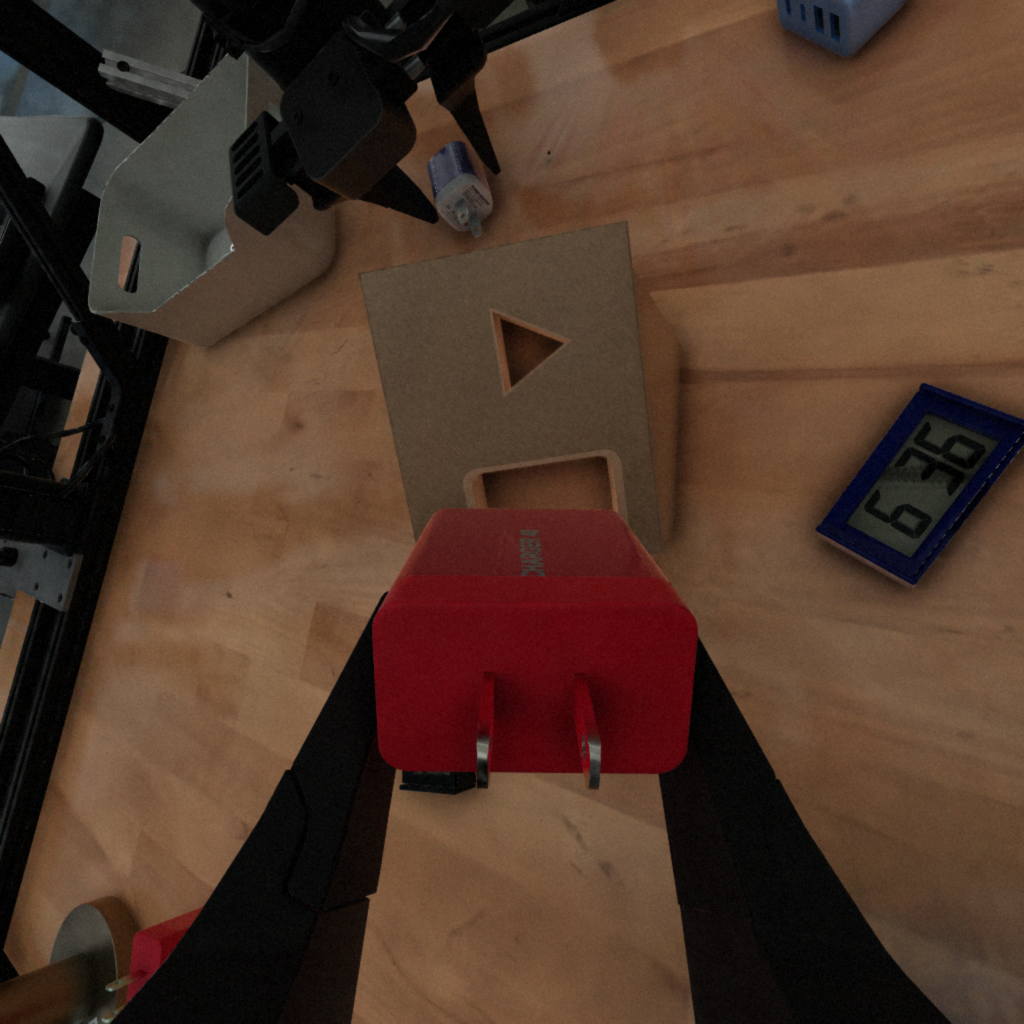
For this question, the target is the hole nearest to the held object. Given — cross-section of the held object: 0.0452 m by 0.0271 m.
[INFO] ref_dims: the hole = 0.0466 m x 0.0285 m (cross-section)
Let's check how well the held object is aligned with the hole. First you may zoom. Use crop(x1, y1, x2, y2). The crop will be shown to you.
crop(290, 390, 750, 850)
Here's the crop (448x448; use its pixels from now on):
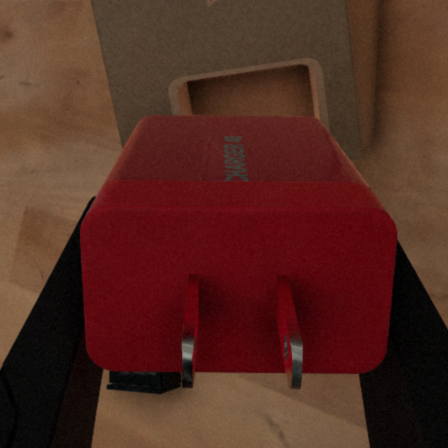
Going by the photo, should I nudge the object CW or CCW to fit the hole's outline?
Nudge it 10° CCW.
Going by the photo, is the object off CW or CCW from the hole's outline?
It's off 10° CW.
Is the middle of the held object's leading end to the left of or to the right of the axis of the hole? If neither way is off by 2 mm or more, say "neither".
Left
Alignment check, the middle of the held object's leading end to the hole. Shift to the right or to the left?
Right
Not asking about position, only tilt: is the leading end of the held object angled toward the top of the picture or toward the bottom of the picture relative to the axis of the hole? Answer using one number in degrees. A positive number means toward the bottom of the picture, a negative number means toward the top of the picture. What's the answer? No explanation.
0
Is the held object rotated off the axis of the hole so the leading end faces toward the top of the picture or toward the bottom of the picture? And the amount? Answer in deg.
0°
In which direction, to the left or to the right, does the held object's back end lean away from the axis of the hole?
Right
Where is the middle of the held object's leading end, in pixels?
(230, 169)
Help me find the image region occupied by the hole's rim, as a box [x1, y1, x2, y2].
[174, 62, 323, 162]
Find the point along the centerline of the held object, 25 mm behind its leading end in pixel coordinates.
(232, 210)
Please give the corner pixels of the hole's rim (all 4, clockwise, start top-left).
(174, 82), (312, 62), (323, 144), (189, 162)
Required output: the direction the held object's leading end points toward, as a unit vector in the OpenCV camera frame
[0.00, -0.24, 0.97]
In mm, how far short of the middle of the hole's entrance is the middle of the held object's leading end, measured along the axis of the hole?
Can't tell exactly from nearly end-on: roughly 41 to 61 mm. A look from the side would settle it.
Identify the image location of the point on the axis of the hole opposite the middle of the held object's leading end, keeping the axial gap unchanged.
(244, 170)
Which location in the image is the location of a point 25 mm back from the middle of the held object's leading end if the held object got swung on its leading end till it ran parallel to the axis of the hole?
(223, 211)
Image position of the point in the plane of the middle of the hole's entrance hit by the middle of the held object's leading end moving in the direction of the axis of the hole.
(238, 112)
